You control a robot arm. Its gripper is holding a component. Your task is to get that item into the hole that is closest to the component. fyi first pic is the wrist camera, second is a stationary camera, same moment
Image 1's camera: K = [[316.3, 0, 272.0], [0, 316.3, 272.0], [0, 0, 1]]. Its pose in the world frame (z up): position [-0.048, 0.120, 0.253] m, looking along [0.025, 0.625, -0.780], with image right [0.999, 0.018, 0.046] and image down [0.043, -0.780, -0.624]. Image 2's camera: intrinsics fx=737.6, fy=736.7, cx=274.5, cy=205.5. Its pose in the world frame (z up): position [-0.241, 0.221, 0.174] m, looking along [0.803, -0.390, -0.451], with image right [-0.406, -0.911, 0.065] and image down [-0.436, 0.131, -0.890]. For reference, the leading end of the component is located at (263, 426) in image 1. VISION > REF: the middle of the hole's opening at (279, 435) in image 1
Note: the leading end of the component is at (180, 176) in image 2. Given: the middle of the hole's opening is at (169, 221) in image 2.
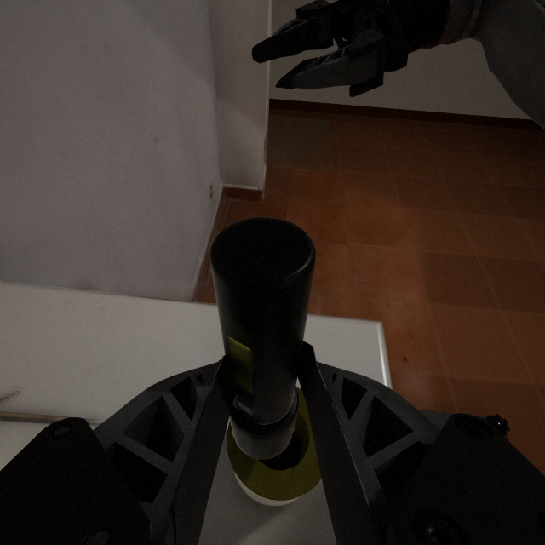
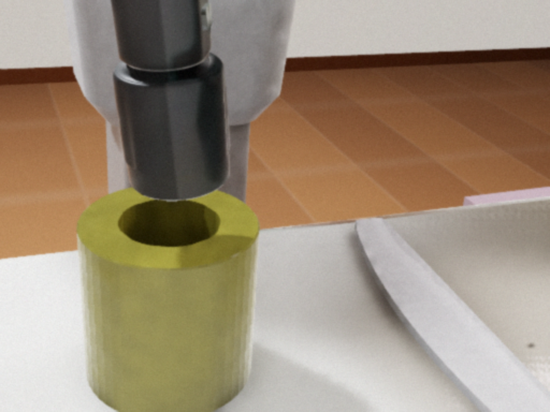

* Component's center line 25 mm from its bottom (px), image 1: (263, 406)
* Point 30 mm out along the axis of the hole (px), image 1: (283, 421)
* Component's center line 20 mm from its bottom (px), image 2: (173, 116)
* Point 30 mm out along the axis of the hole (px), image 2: (169, 135)
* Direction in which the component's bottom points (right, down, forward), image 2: [0.03, 0.86, 0.51]
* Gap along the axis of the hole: 20.5 mm
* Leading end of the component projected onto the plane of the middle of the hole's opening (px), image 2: (179, 235)
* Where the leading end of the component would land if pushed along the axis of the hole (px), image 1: (262, 435)

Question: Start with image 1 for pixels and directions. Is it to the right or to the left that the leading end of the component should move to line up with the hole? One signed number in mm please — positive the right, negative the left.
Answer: +9.8

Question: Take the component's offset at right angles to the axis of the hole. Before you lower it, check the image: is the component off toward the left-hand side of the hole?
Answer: Yes

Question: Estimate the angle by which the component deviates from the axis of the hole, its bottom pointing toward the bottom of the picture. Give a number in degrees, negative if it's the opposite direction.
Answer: +7

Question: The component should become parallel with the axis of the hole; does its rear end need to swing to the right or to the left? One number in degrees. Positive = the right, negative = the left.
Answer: +1

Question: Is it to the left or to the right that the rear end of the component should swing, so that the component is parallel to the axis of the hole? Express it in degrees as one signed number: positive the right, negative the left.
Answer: +1

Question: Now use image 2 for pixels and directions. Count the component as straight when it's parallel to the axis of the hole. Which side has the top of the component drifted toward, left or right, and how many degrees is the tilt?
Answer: Left, 6°

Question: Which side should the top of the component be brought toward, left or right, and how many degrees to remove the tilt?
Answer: Right, 6°
